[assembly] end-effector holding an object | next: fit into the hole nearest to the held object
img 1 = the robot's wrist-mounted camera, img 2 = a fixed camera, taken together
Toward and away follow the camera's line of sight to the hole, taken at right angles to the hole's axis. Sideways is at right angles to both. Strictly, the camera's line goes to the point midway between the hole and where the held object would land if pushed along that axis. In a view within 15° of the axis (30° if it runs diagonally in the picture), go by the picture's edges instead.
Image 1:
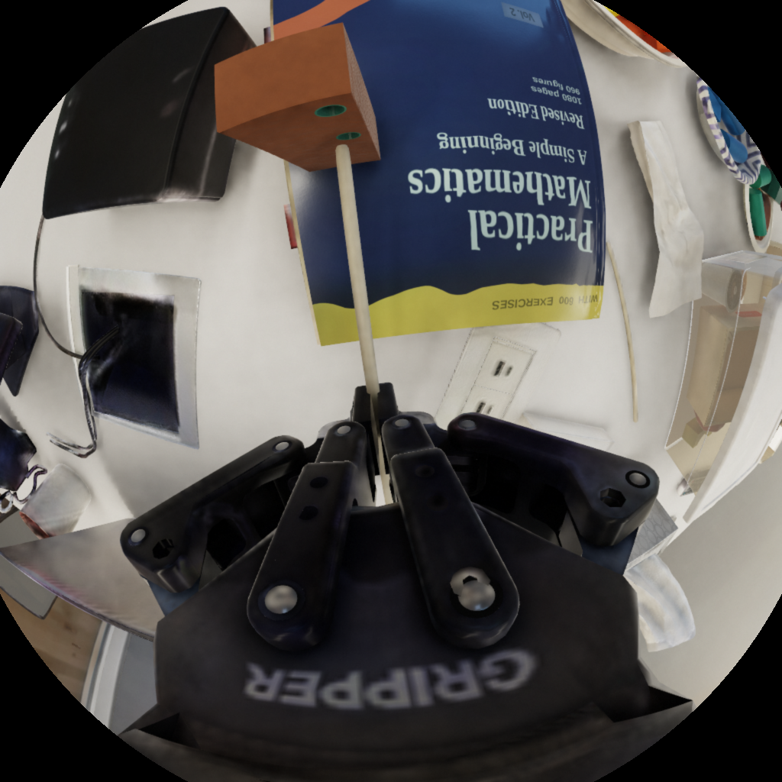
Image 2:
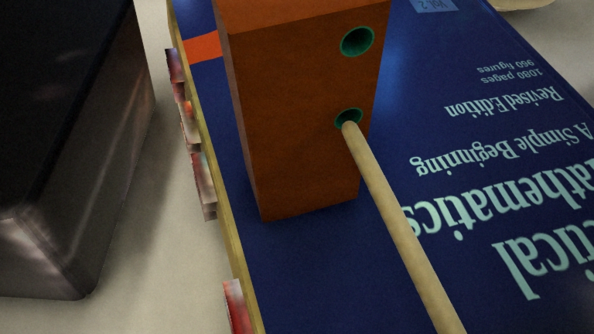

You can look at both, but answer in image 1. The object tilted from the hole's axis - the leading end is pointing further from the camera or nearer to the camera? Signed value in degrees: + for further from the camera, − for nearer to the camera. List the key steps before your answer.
If it were straight, the object would be seen about 73° from end-on
It's seen about 72° from end-on
Its back end leans 73 - 72 = 1° nearer to the camera, so its leading end points further from the camera
Answer: 1
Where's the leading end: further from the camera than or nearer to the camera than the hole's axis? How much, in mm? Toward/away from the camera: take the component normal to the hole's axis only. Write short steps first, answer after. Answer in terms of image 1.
Image 1: leading end at (341, 146), hole at (348, 136)
Image 2: leading end at (347, 124), hole at (348, 118)
Let g be the gap along the axis, d the offset away from image 1's camera, and s the offset to the right in image 1
s ≈ -2.6 mm
In image 1 it looks 3.2 mm out along the axis: 0.95 g + 0.32 d = 3.2
In image 2 it looks -1.0 mm across the axis (right is positive): -0.5 d + 0.86 s = -1.0
Solving: g = 4.2 mm, d = -2.5 mm
Answer: nearer, 2.5 mm
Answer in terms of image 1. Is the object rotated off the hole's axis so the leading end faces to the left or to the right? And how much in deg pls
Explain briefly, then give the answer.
Leading end at (341, 146)
50 mm back along its center line: (358, 286)
If it were straight, that would be at (360, 285)
The difference has a component of 1.6 px to the left
At about 2.91 px/mm, that's 1.6 / 2.91 = 0.5 mm
Its back end leans asin(0.5 / 50) = 1° that way, so its leading end points to the right
Answer: right, 1°
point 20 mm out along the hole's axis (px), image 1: (355, 188)
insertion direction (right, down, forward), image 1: [-0.11, -0.86, -0.50]
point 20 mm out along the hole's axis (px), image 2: (378, 176)
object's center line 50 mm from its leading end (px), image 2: (439, 307)
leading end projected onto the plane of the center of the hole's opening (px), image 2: (341, 113)
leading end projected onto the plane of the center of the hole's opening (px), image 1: (340, 135)
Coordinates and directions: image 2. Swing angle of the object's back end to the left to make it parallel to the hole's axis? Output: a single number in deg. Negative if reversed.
0
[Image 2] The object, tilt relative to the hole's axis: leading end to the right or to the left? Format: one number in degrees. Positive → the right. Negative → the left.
0
